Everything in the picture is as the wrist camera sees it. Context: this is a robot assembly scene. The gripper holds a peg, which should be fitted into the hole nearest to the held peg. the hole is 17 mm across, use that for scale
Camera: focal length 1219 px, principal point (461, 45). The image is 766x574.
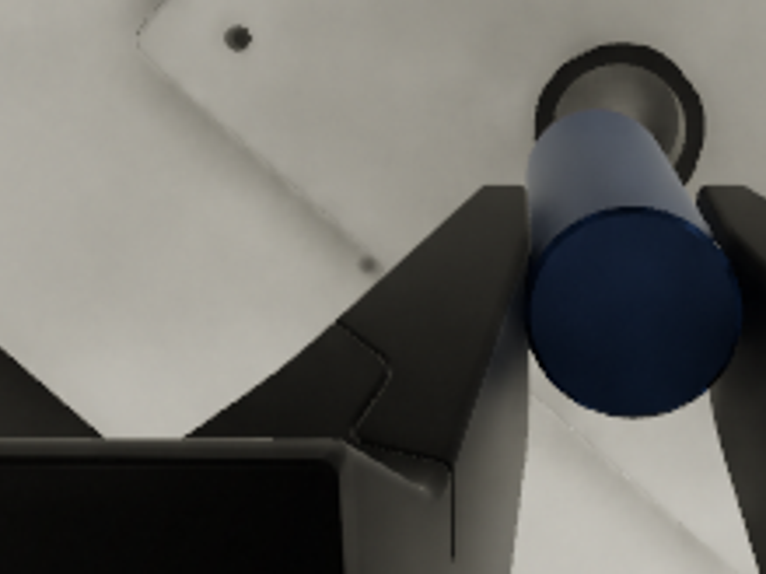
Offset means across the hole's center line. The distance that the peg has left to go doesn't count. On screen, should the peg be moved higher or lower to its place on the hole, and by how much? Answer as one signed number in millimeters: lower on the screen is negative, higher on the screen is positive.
+2.9 mm
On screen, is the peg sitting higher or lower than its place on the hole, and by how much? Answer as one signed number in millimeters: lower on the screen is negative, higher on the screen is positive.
-2.9 mm
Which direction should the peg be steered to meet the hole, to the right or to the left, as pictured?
It should be steered to the right.
